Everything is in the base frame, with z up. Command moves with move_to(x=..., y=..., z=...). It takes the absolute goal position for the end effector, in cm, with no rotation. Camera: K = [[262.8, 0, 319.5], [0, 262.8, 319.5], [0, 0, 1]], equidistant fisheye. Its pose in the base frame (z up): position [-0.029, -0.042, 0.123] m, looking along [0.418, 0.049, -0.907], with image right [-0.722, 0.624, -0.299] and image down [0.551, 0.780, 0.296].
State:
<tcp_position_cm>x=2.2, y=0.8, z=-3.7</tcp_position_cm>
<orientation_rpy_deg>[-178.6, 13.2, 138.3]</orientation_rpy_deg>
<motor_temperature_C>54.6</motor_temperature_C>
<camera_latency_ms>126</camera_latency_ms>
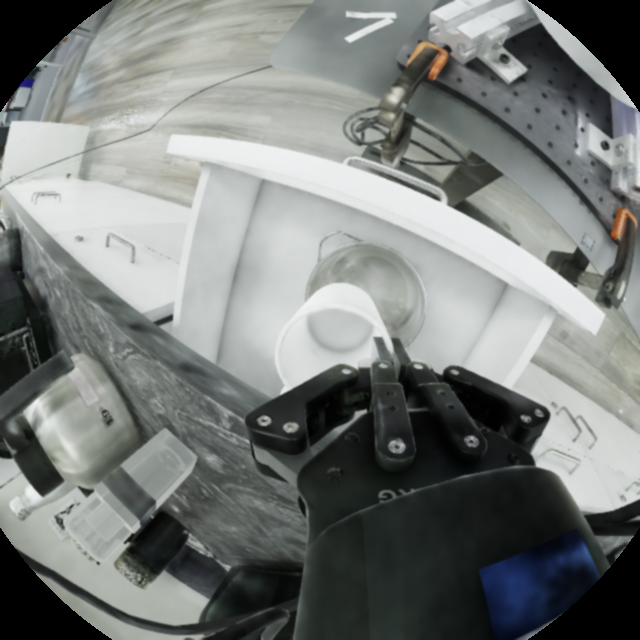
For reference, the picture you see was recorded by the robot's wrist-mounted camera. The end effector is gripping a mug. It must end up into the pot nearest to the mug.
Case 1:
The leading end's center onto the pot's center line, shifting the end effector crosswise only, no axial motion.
move_to(x=0.5, y=1.3, z=-3.7)

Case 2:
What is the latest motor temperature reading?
54.6 C

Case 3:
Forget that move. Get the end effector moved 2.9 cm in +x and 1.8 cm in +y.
move_to(x=5.1, y=2.6, z=-3.7)
